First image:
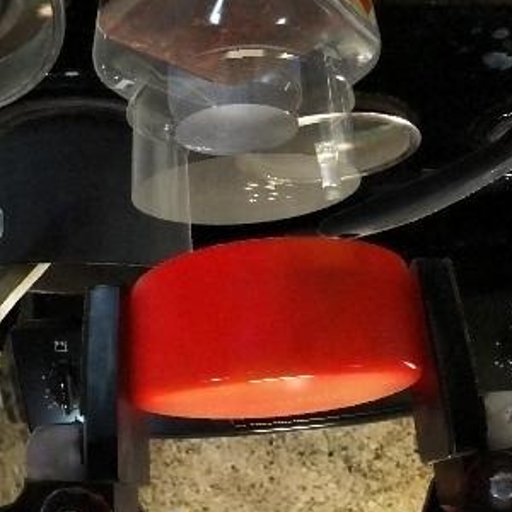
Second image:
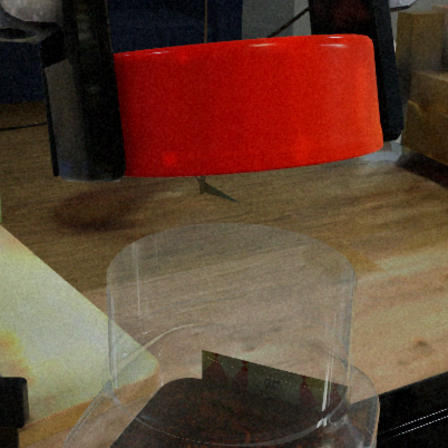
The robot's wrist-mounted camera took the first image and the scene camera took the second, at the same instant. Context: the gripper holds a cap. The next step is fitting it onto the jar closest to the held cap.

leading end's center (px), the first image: (270, 294)
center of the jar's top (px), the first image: (246, 197)
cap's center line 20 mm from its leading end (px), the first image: (278, 390)
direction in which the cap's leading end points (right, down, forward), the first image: [-0.08, -0.87, 0.49]
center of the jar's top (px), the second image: (233, 270)
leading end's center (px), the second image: (244, 159)
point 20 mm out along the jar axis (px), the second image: (237, 177)
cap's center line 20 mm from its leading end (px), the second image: (235, 59)
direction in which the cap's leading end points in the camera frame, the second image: [0.09, 0.99, 0.09]
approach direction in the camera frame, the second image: [-0.04, 0.95, 0.30]
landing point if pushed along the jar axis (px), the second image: (240, 260)
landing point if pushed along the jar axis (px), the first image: (261, 191)

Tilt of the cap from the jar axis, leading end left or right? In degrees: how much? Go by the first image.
right, 1°

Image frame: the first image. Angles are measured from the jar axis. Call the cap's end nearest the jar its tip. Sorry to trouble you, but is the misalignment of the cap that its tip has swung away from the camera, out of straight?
Yes

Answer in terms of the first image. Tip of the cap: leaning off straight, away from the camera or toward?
Away

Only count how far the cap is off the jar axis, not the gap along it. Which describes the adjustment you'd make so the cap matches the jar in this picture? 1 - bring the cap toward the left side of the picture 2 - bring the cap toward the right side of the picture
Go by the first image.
1

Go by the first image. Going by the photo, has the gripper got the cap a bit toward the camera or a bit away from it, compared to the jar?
A bit toward the camera, 3.6 mm.

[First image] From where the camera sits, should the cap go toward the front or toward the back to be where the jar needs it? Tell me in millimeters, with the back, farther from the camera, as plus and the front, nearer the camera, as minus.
+3.6 mm

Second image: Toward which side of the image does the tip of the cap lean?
Right

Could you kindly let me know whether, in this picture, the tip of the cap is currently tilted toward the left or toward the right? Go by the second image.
The tip is tilted toward the right.
